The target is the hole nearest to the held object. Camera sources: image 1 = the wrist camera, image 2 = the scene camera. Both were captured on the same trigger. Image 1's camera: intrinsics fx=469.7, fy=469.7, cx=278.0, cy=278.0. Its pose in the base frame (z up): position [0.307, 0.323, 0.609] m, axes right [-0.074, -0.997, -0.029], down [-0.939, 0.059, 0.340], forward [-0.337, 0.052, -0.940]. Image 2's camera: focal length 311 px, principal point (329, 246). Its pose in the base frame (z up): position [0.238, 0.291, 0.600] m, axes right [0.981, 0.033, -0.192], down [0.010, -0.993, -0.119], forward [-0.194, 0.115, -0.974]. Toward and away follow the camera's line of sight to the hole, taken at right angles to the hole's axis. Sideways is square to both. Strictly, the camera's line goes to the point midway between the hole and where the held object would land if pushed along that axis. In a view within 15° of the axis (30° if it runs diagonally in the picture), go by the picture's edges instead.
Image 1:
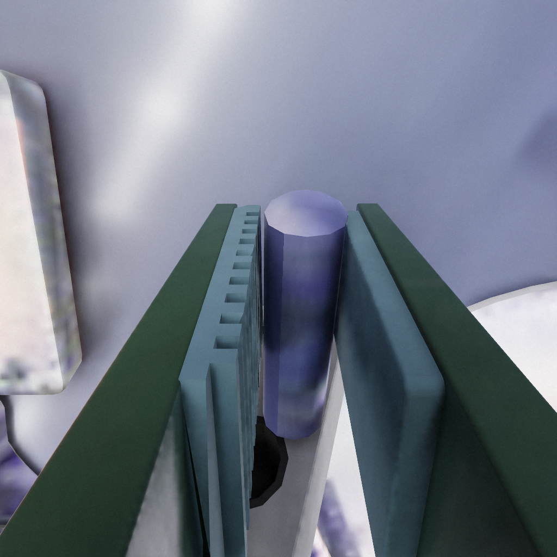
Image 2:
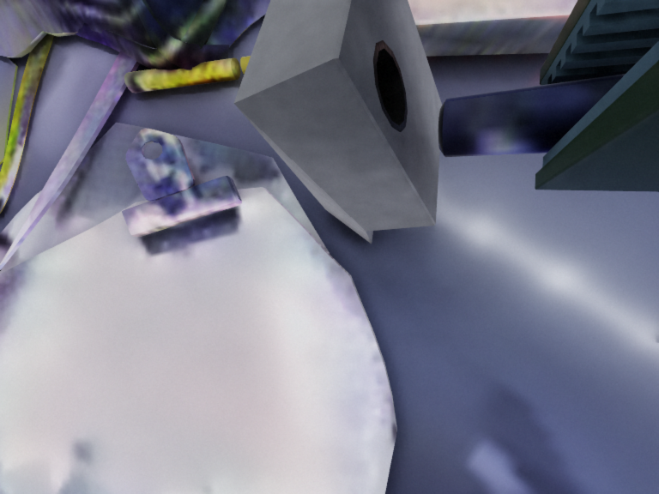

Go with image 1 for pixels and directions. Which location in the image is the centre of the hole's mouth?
(241, 458)
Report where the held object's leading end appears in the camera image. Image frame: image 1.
(293, 416)
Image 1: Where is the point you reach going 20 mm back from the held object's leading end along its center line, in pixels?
(297, 340)
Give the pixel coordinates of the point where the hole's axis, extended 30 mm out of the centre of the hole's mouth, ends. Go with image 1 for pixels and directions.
(216, 372)
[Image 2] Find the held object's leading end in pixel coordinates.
(440, 129)
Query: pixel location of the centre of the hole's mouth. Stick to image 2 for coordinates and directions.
(392, 88)
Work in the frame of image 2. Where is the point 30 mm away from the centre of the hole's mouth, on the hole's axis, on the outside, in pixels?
(541, 37)
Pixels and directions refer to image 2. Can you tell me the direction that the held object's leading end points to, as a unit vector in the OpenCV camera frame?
[-0.90, -0.08, 0.43]
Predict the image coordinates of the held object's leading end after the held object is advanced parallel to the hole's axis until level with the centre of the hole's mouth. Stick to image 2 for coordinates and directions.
(397, 139)
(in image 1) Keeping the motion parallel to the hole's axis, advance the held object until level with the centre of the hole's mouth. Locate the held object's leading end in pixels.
(296, 442)
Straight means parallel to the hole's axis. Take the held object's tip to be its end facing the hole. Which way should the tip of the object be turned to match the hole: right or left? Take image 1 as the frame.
Right
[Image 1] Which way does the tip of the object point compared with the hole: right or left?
Left
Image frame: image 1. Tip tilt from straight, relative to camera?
7° toward the camera.
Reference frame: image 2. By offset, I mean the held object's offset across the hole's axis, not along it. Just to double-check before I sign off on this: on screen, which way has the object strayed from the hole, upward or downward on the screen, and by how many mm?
Downward, 11.7 mm
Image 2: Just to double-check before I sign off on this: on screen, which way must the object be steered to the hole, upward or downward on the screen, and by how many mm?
Upward, 11.7 mm
